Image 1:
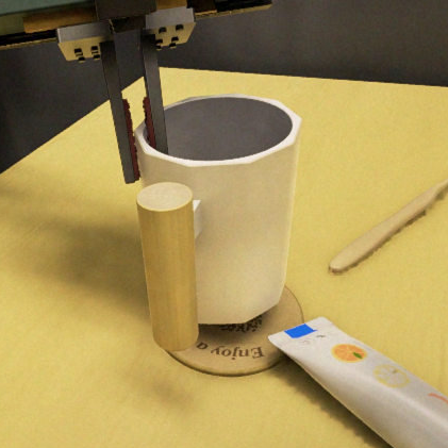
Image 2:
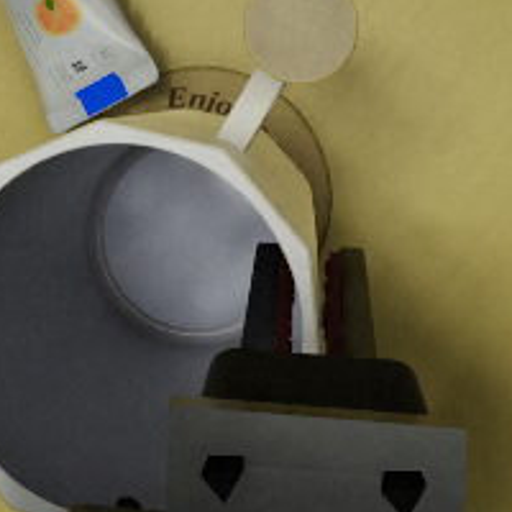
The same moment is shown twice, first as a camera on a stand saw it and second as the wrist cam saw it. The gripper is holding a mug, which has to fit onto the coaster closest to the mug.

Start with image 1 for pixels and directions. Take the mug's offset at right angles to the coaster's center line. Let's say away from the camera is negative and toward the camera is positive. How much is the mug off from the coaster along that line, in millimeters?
-6.8 mm
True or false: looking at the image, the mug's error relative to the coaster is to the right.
False
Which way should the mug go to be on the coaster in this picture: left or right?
right
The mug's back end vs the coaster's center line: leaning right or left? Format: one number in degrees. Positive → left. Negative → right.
+0.7
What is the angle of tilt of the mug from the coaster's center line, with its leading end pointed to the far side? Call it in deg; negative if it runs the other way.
+1.0
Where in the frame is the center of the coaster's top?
(226, 311)
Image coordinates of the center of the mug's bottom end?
(218, 277)
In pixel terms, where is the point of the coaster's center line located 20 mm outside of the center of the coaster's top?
(226, 289)
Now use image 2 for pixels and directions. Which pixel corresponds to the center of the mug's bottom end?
(196, 231)
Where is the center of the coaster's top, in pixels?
(199, 197)
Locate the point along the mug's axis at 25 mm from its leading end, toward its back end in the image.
(183, 246)
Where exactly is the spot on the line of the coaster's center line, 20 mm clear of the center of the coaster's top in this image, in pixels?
(190, 205)
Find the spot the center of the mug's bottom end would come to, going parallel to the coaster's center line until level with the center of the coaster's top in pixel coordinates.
(207, 218)
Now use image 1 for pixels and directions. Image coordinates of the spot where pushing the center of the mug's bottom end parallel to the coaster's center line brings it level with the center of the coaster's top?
(218, 304)
